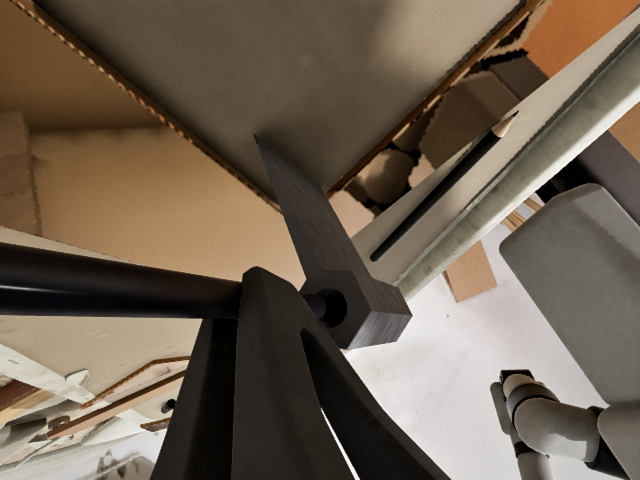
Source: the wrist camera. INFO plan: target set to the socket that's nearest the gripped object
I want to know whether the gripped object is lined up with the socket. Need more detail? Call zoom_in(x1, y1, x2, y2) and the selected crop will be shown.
zoom_in(270, 250, 370, 350)
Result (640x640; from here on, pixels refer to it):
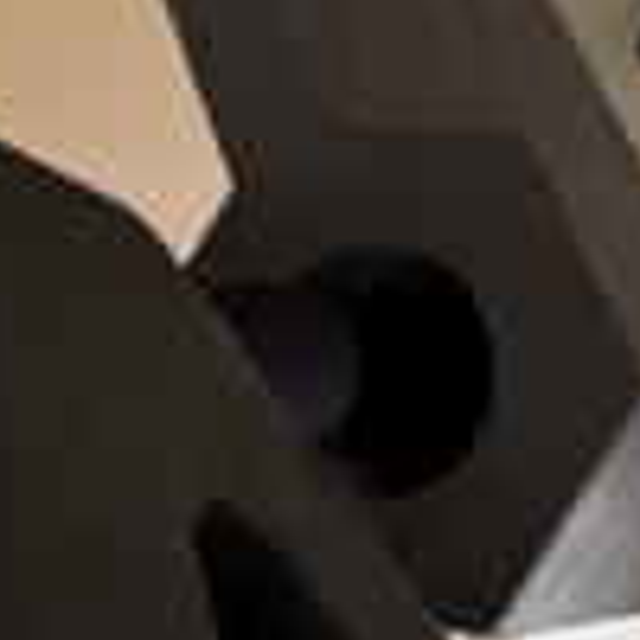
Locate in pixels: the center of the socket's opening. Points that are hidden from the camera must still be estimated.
(375, 370)
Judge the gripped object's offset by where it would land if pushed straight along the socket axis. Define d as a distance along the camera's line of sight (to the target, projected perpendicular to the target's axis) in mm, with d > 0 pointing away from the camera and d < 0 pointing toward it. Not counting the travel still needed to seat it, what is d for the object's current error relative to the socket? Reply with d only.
2.9
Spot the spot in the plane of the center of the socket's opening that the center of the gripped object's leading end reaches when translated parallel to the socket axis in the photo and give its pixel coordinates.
(316, 370)
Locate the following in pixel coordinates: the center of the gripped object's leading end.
(295, 368)
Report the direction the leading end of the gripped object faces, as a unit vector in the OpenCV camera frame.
[0.41, 0.20, 0.89]
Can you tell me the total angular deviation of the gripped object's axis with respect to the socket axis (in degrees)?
0
